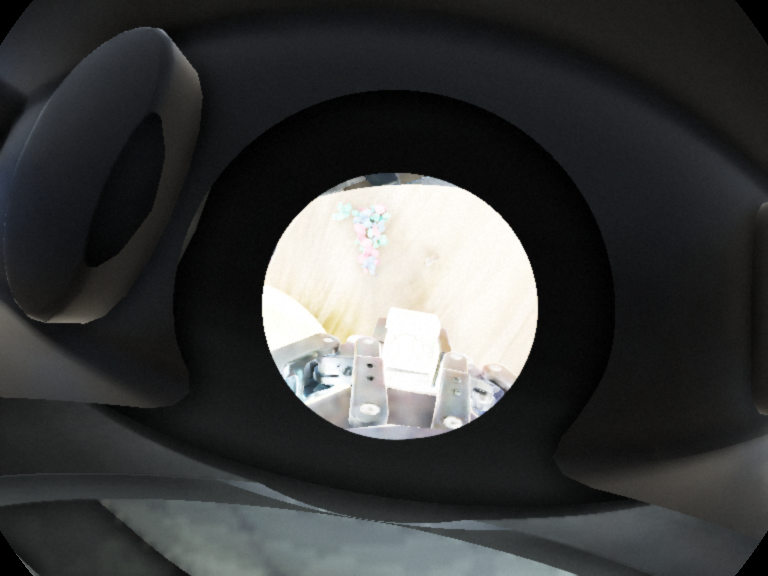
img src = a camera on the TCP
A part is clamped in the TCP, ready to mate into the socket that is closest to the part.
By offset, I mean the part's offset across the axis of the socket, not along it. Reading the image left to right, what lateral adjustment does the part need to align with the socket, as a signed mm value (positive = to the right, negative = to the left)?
+2.2 mm
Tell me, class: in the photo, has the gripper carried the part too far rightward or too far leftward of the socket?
It has carried it too far leftward.
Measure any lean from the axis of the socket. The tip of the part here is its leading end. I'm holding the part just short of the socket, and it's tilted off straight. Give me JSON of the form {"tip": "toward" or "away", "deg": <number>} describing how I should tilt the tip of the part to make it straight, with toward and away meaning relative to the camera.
{"tip": "toward", "deg": 3.2}
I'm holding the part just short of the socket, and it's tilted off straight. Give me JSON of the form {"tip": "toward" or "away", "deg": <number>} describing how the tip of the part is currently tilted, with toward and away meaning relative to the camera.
{"tip": "away", "deg": 3.2}
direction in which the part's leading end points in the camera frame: [-0.16, 0.98, 0.12]
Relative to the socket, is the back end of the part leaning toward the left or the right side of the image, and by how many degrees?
Toward the right side, 4.5 degrees
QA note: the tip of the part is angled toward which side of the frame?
Left
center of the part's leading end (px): [405, 361]
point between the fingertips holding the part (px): [409, 337]
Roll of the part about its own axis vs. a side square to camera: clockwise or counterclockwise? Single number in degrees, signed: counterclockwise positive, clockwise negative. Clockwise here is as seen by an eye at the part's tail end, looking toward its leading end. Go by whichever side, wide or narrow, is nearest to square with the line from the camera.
2.7
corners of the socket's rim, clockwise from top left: [387, 355], [433, 361], [433, 375], [379, 369]
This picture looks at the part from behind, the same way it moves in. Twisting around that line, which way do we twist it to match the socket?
Clockwise.
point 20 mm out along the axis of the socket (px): [411, 335]
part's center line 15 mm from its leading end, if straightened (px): [407, 338]
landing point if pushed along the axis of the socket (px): [404, 370]
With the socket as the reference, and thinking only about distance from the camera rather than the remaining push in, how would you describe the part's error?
Closer to the camera than the target
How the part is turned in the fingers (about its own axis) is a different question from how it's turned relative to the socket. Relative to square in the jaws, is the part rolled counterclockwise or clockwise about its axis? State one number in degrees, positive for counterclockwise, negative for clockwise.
-0.6
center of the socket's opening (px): [408, 365]
